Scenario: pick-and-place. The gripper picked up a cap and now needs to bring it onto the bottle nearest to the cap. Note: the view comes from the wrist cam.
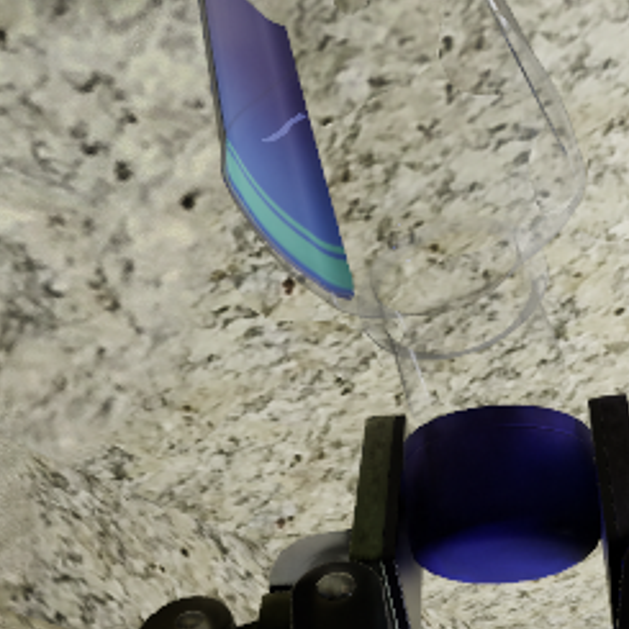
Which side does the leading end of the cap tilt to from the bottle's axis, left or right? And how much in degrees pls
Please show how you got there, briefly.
Leading end at x=497, y=446
10 mm back along its center line: x=501, y=504
If it were straight, that would be at x=515, y=497
The difference has a component of 15.2 px left
At about 6.43 px/mm, that's 15.2 / 6.43 = 2.4 mm
Its tail end leans asin(2.4 / 10) = 14° that way, so its leading end points right
Answer: right, 14 deg

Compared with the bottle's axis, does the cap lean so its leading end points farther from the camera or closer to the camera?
closer

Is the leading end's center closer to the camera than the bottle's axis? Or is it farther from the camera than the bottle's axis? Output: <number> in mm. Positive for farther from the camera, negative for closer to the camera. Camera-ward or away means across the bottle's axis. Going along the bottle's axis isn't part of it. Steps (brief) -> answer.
Leading end at x=497, y=446, bottle at x=457, y=302
Gap along the axis ≈ 23.6 mm
Pushed straight on, it lands at x=458, y=336
Its miss has a component of 33.0 px farther from the camera
Scale that way ≈ 3.77 px/mm
Offset = 33.0 / 3.77 = 8.8 mm
Answer: 8.8
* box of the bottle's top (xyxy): [369, 236, 543, 362]
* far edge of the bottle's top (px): x=475, y=354
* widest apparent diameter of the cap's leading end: 192 px
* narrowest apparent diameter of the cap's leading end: 80 px
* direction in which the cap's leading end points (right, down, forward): [-0.08, -0.88, 0.46]
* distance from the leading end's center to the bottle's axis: 8.9 mm
